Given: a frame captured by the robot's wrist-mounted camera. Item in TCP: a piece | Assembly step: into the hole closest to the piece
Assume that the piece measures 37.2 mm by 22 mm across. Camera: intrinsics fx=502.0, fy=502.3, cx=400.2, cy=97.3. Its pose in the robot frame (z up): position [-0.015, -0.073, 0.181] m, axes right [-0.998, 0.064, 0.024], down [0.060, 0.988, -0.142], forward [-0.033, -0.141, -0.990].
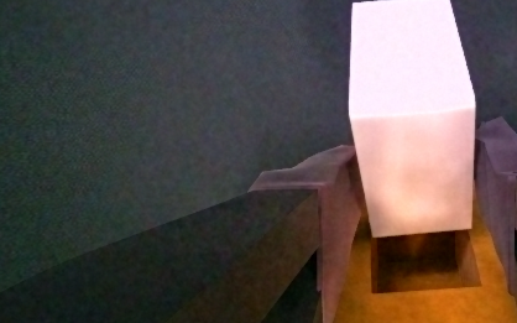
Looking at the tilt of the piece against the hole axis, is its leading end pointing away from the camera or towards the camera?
Away
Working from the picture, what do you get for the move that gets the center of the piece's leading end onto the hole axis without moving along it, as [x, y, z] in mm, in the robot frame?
[0.2, 4.1, 7.8]
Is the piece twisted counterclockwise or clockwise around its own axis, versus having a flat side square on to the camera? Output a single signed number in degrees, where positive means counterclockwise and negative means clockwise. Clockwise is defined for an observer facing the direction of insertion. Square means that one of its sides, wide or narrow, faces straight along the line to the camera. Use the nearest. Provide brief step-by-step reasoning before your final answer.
Across its leading end, its midline runs from (372, 174) to (459, 166)
Square to the camera, that would run from (372, 174) to (459, 167)
So it's rolled about 1° counterclockwise
=> 1
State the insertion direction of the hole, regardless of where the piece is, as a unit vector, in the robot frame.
[0.00, 0.88, -0.47]
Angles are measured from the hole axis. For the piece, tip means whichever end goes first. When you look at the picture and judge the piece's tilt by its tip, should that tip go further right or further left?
The tip should go further left.
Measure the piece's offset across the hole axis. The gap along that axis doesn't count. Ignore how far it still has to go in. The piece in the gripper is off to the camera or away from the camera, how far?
Away from the camera, 8.8 mm.
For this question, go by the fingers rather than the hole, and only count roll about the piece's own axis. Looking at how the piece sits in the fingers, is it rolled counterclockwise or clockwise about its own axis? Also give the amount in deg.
4° counterclockwise
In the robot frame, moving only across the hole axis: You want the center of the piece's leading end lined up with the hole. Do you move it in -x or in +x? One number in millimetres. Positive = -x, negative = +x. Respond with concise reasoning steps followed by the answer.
Move right ≈ 0.3 mm, along [-1.00, 0.03, 0.05]
Move away from the camera ≈ -8.8 mm, along [-0.06, -0.47, -0.88]
x: 0.3 × -1.0 + -8.8 × -0.06 = 0.2 mm
=> -0.2
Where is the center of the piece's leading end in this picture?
(415, 170)
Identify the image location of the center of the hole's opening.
(419, 233)
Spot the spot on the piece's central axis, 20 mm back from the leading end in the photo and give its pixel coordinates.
(410, 109)
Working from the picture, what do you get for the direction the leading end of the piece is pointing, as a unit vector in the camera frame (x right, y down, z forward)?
[0.07, 0.76, 0.65]
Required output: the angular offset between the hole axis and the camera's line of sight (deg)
55
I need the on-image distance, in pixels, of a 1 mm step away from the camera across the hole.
2.6
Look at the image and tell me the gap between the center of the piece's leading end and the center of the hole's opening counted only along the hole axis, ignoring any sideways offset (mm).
11.7
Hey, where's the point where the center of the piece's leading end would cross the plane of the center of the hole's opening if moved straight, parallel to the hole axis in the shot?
(417, 212)
